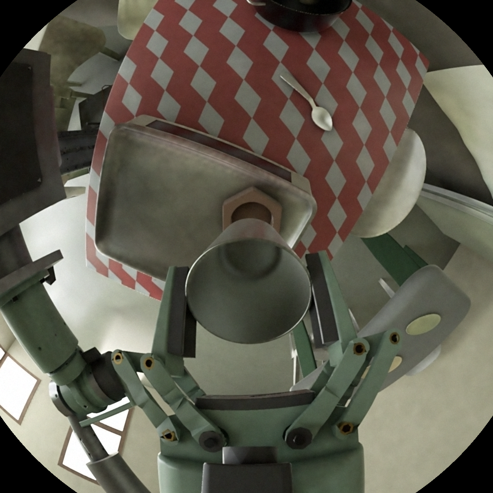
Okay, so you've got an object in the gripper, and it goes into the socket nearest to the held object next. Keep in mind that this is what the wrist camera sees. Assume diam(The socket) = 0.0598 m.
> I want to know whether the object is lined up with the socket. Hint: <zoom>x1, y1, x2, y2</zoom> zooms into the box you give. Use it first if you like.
<zoom>120, 60, 370, 310</zoom>
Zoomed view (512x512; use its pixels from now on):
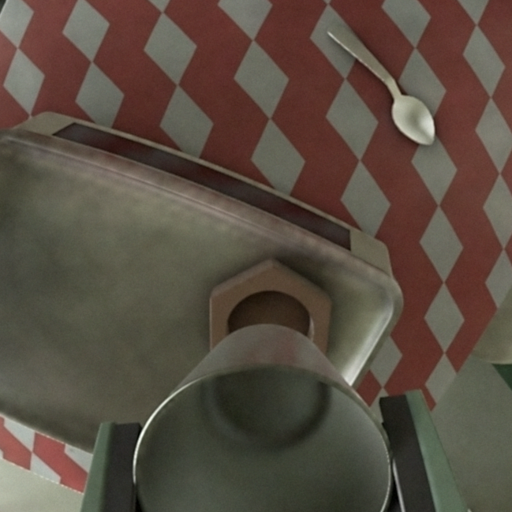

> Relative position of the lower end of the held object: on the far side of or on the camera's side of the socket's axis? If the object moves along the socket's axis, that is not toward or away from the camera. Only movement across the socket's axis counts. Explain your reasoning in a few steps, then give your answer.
Leading end at [266, 387], socket at [269, 332]
Gap along the axis ≈ 112.3 mm
Pushed straight in, it lands at [263, 304]
Its miss has a component of 28.8 px towards the camera
Scale that way ≈ 1.41 px/mm
Offset = 28.8 / 1.41 = 20.4 mm
=> Camera's side

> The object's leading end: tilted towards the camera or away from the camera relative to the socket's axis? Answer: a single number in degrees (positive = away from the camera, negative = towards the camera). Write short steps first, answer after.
Leading end at [266, 387]
50 mm back along its center line: [264, 445]
If it were straight, that would be at [268, 465]
The difference has a component of 18.7 px towards the camera
At about 2.52 px/mm, that's 18.7 / 2.52 = 7.4 mm
Its tail end leans asin(7.4 / 50) = 9° that way, so its leading end points away from the camera
=> 9

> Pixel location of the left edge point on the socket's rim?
[225, 335]

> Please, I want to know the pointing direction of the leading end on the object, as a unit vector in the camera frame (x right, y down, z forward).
[0.03, -0.34, 0.94]

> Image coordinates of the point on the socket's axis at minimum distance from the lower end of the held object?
[275, 428]
